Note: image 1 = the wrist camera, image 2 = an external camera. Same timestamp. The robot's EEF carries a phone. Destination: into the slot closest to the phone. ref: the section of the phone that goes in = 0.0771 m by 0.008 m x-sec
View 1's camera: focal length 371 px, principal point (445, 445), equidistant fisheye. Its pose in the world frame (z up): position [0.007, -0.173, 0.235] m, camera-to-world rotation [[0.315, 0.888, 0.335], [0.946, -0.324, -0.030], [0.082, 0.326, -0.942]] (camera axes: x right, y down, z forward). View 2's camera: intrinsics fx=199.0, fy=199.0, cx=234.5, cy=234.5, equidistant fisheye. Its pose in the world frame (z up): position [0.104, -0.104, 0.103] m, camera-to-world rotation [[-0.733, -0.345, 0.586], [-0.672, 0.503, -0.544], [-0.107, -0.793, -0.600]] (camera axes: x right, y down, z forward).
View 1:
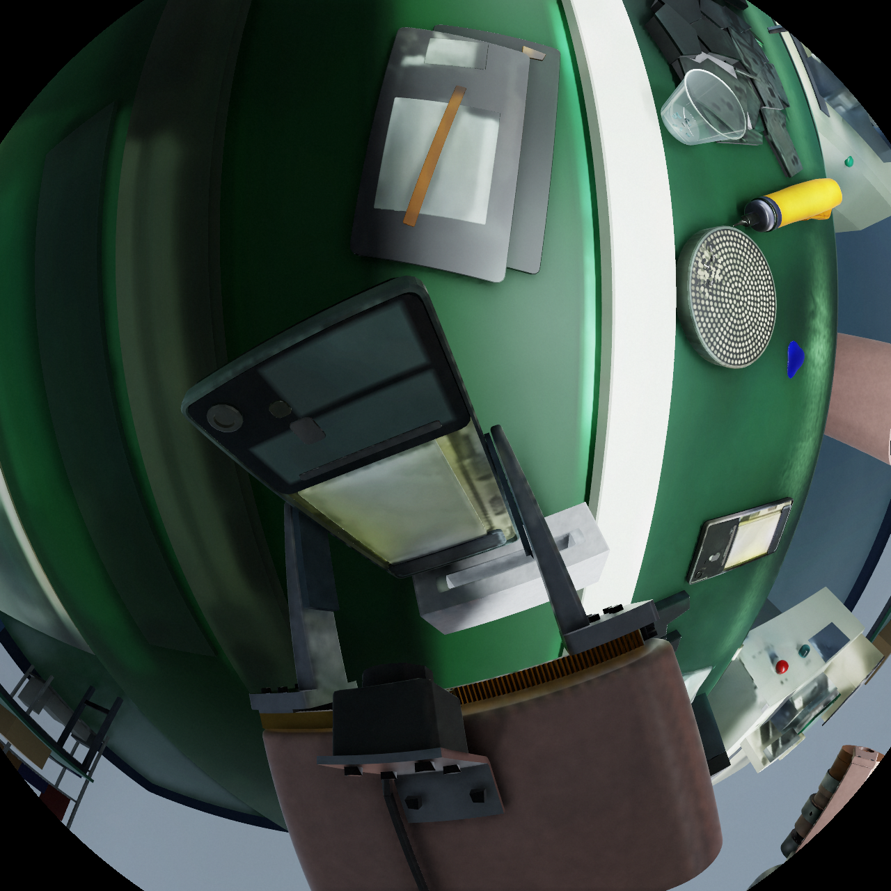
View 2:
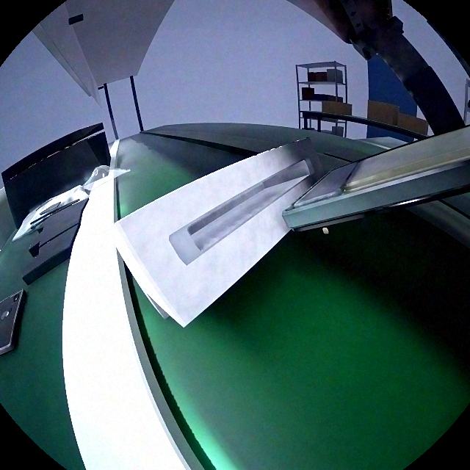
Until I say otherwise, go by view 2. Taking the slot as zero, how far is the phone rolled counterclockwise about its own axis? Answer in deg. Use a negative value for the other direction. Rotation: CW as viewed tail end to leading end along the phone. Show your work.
Across its leading end, its midline runs from (312, 185) to (318, 199)
Matched to the slot, that would run from (311, 185) to (318, 199)
So it's rolled about 1° clockwise
So: -1
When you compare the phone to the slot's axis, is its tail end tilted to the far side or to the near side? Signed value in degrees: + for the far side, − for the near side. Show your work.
If it were straight, the phone would be seen about 62° from end-on
It's seen about 65° from end-on
Its tail end leans 65 - 62 = 3° to the far side, so its leading end points to the near side
So: 3
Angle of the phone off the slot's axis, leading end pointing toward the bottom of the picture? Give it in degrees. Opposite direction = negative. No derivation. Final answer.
4
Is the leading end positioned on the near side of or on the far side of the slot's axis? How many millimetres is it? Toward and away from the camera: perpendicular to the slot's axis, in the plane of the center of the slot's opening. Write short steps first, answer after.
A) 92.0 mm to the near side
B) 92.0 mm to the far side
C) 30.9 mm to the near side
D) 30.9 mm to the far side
View 2: leading end at (315, 192), slot at (268, 190)
View 1: leading end at (457, 555), slot at (511, 561)
Let g be the gap along the axis, d the offset away from view 2's camera, and s the offset downward in view 2
s ≈ 6.3 mm
In view 2 it looks 22.8 mm out along the axis: 0.76 g + 0.65 d - 0.03 s = 22.8
In view 1 it looks -29.8 mm across the axis (right is positive): -0.99 d + 0.12 s = -29.8
Solving: g = 3.9 mm, d = 30.9 mm
So: D
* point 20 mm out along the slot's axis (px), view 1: (507, 547)
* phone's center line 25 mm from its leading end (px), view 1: (444, 541)
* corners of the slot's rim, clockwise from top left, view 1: (445, 575), (570, 532), (576, 544), (448, 589)
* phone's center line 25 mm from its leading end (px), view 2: (359, 178)
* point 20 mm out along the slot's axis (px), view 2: (310, 178)
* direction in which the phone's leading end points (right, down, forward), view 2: [-0.62, 0.16, 0.77]
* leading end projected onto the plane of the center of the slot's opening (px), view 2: (309, 194)
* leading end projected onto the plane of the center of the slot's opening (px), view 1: (458, 558)
